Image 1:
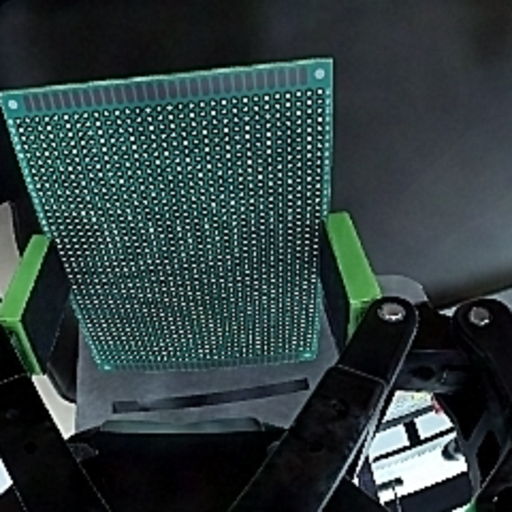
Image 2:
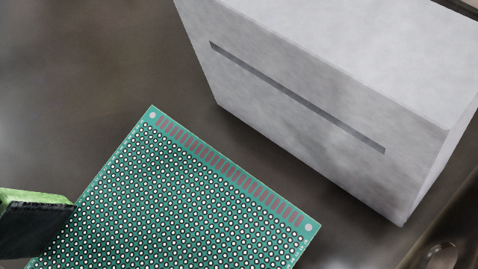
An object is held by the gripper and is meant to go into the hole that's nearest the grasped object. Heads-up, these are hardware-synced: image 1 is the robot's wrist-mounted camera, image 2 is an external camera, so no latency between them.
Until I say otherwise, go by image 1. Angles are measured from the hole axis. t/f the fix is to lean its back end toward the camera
true
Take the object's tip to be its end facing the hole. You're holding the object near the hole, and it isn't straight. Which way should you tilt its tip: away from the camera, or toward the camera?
away
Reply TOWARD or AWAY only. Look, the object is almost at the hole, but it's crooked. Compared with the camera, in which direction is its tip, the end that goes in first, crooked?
TOWARD
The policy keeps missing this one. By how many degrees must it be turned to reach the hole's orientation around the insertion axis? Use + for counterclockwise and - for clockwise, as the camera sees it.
5°
